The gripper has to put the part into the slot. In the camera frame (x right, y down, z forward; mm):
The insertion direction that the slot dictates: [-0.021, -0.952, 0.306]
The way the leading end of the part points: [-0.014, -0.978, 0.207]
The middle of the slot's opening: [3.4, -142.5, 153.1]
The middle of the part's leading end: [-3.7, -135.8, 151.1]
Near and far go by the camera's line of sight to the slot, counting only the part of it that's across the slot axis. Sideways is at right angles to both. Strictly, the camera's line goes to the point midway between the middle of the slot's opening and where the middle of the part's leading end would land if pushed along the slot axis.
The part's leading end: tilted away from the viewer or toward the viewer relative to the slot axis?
Toward
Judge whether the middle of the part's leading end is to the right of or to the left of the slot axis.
Left
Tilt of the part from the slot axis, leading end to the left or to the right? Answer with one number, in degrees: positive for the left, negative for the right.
-1
